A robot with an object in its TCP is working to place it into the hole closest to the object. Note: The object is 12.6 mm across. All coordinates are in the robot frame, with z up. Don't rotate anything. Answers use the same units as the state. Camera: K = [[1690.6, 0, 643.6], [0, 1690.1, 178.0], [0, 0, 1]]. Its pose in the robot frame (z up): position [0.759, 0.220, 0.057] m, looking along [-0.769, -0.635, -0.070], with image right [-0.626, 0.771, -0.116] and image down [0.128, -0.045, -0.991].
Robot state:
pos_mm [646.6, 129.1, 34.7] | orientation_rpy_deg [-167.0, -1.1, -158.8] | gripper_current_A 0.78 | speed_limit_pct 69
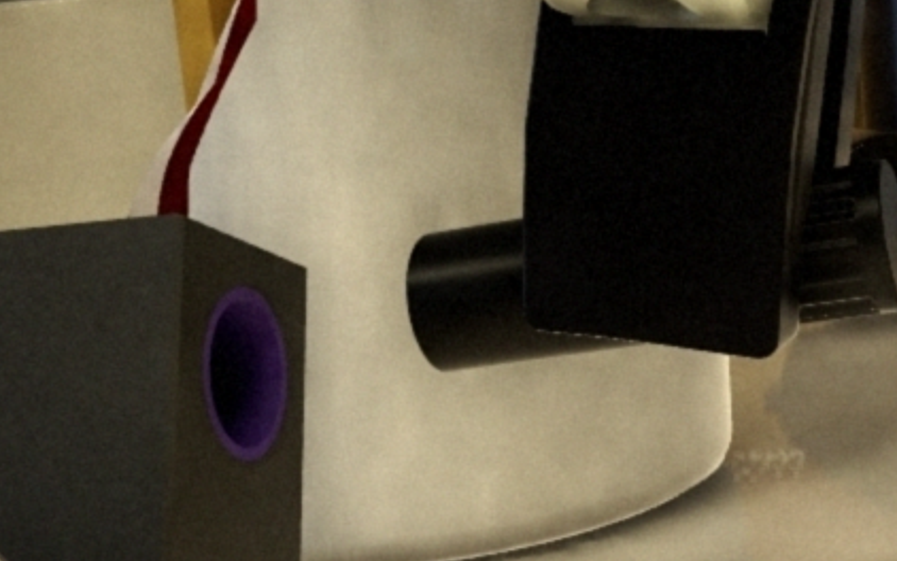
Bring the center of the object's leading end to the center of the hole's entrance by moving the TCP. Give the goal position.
[659.1, 117.0, 30.7]
